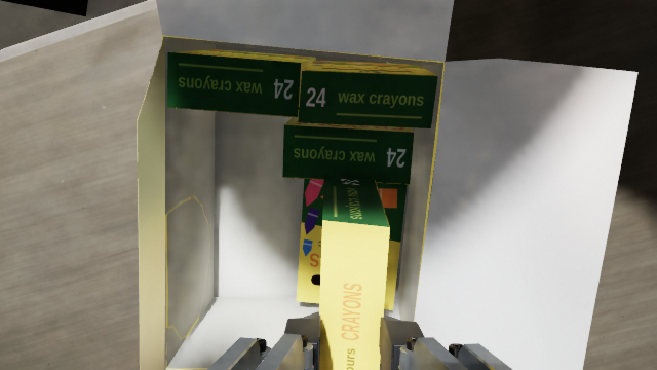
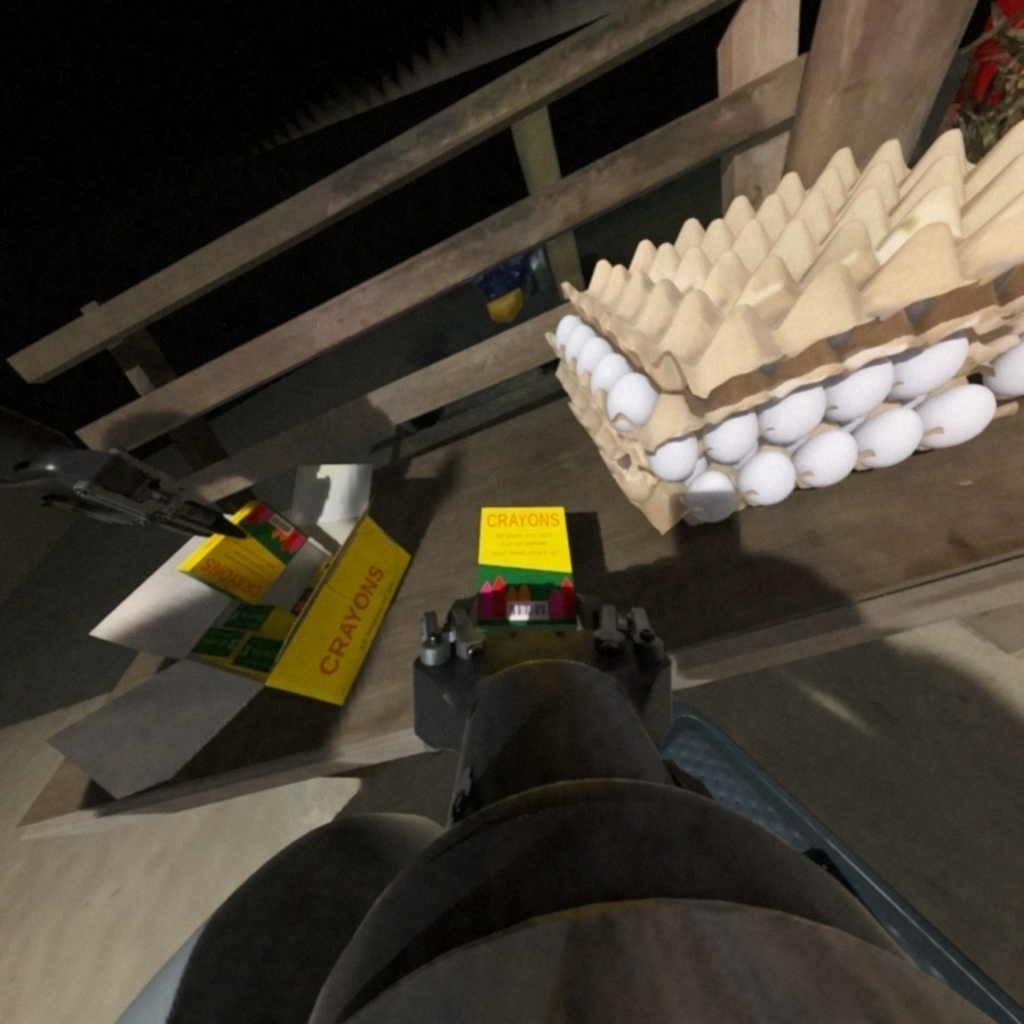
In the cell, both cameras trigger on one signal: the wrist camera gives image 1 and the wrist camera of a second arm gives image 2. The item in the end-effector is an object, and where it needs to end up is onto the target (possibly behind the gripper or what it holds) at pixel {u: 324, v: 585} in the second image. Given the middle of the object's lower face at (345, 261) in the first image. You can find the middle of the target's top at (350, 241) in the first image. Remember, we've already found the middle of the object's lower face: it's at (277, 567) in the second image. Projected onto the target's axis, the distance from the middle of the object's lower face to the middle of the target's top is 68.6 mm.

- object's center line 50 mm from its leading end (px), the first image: (343, 308)
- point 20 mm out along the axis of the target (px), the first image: (350, 251)
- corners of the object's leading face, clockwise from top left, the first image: (324, 175), (375, 178), (365, 340), (318, 337)
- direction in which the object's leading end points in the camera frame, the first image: [0.05, -0.28, 0.96]
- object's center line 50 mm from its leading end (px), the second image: (240, 541)
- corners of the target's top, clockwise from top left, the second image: (328, 555), (360, 556), (321, 620), (286, 616)
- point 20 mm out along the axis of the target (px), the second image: (313, 578)
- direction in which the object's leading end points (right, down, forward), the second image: [0.31, 0.68, 0.66]
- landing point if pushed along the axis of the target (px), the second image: (321, 593)
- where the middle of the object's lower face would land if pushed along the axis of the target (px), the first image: (346, 224)

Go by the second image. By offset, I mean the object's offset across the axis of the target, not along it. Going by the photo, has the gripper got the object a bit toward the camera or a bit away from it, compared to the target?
A bit toward the camera, 6.8 mm.

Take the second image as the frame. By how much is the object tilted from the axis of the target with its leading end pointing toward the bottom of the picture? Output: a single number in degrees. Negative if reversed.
4

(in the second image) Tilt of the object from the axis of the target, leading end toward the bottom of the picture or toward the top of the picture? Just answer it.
down

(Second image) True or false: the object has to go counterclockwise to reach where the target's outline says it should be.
False.
